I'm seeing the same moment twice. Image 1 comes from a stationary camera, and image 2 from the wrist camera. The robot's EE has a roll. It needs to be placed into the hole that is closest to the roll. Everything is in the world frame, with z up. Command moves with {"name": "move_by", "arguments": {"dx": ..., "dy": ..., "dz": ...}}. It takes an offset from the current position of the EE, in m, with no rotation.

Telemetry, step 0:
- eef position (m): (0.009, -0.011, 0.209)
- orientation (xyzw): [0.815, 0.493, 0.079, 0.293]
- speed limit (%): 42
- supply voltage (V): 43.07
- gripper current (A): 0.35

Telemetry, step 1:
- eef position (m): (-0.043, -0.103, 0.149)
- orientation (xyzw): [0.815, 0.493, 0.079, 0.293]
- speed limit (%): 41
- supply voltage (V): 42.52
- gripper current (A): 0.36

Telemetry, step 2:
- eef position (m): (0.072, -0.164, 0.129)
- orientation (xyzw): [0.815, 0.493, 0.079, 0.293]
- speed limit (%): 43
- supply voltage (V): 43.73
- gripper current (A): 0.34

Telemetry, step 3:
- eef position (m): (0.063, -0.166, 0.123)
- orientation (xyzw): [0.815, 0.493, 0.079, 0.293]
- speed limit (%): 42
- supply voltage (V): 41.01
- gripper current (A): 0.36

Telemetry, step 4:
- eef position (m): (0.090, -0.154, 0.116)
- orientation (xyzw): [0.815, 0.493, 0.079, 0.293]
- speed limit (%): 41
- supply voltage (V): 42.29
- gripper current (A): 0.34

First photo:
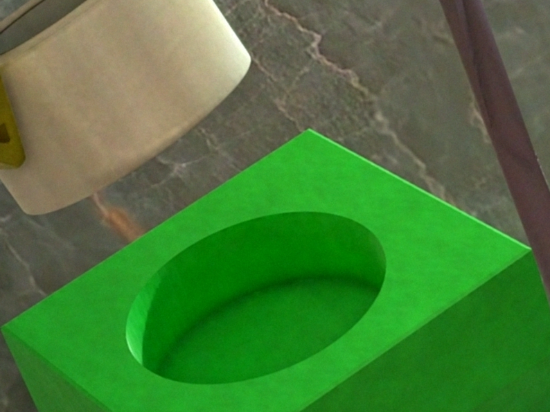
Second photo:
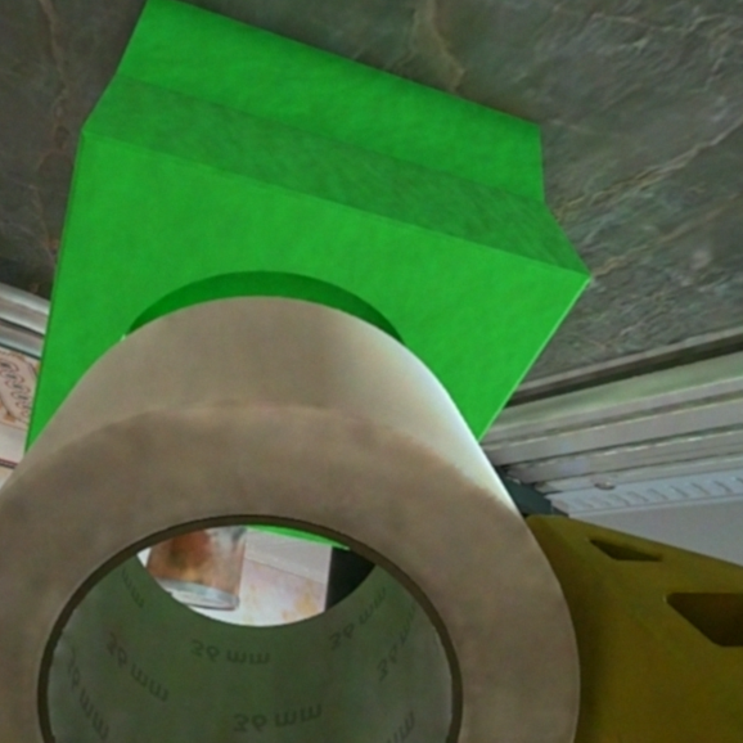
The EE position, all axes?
(0.090, -0.154, 0.116)
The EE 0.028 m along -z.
{"name": "move_by", "arguments": {"dx": 0.000, "dy": 0.000, "dz": -0.028}}
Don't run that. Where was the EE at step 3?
(0.063, -0.166, 0.123)
